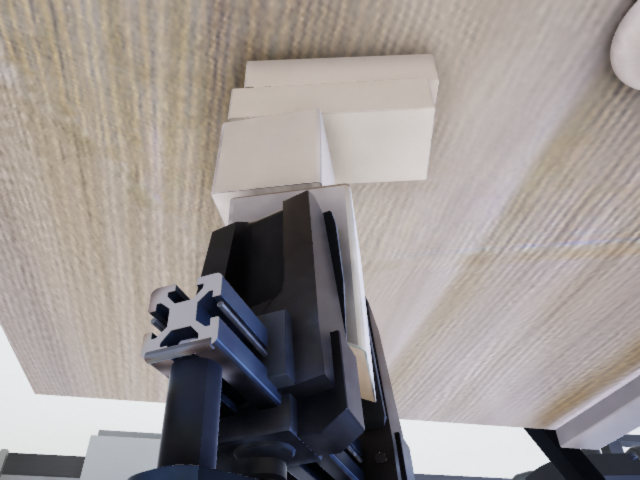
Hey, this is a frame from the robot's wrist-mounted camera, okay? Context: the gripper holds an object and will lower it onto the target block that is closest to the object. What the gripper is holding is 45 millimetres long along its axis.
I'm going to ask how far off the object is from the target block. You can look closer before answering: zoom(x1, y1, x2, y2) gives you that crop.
zoom(170, 100, 460, 390)
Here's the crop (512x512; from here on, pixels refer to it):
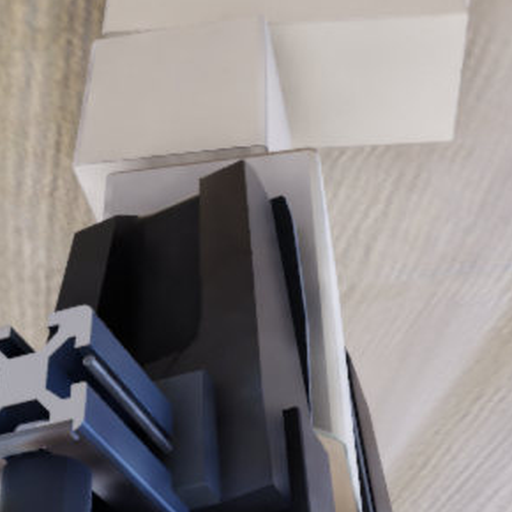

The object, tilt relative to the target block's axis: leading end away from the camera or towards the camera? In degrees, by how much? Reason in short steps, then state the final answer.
Leading end at (226, 228)
10 mm back along its center line: (227, 281)
If it were straight, that would be at (225, 282)
The difference has a component of 1.0 px towards the camera
At about 4.22 px/mm, that's 1.0 / 4.22 = 0.2 mm
Its back end leans asin(0.2 / 10) = 1° that way, so its leading end points away from the camera
=> away, 1°

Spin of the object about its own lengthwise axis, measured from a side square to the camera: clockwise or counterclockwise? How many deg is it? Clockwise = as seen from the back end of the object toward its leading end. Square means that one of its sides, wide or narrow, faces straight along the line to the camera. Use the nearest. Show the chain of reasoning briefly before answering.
Across its leading end, its midline runs from (127, 240) to (327, 216)
Square to the camera, that would run from (124, 229) to (328, 227)
So it's rolled about 10° counterclockwise
=> counterclockwise, 10°

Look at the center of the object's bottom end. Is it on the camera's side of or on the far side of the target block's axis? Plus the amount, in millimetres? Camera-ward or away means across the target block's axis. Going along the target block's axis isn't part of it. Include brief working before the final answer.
Leading end at (226, 228), target block at (190, 221)
Gap along the axis ≈ 4.8 mm
Pushed straight on, it lands at (227, 204)
Its miss has a component of 18.6 px towards the camera
Scale that way ≈ 4.27 px/mm
Offset = 18.6 / 4.27 = 4.4 mm
=> camera's side, 4.4 mm

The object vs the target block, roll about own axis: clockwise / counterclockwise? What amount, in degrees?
clockwise, 1°
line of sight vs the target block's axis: 50°
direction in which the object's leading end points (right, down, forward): [-0.03, -0.76, 0.64]
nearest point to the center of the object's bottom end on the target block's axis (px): (189, 245)
